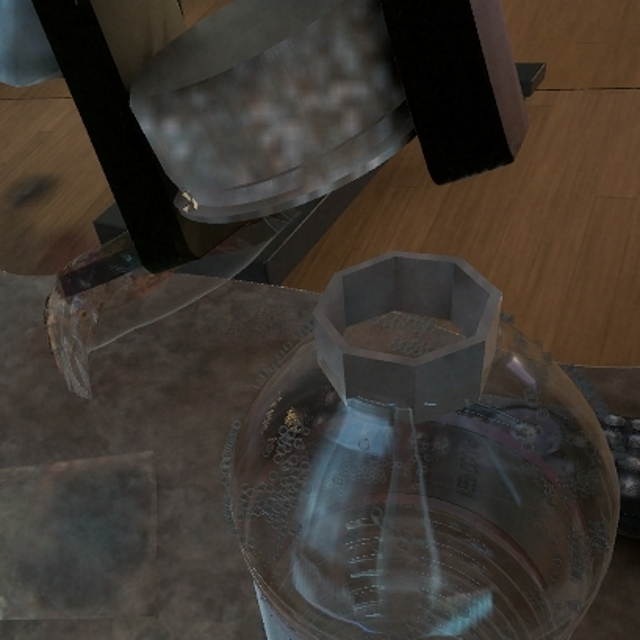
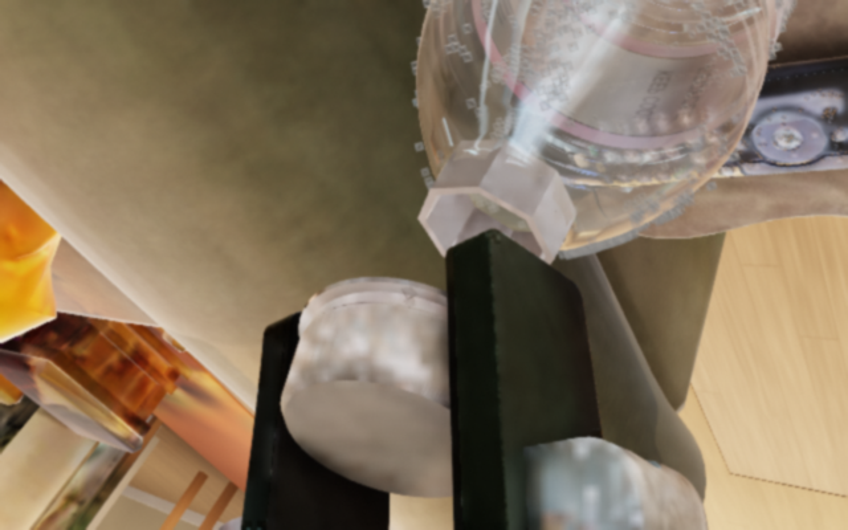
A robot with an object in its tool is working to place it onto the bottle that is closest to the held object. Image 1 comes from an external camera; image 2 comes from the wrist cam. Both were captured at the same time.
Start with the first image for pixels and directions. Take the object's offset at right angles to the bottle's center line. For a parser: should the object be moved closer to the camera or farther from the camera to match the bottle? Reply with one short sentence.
It should be moved farther from the camera.
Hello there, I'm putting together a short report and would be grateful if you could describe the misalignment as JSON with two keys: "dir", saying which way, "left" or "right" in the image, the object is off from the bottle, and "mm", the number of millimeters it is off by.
{"dir": "left", "mm": 11}
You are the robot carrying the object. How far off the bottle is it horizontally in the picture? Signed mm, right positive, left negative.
-11 mm
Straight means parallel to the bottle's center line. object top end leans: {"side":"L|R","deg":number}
{"side":"L","deg":14}
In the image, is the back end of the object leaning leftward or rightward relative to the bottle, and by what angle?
Leftward, 14°
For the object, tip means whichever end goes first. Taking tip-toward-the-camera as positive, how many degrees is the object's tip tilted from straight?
5 degrees
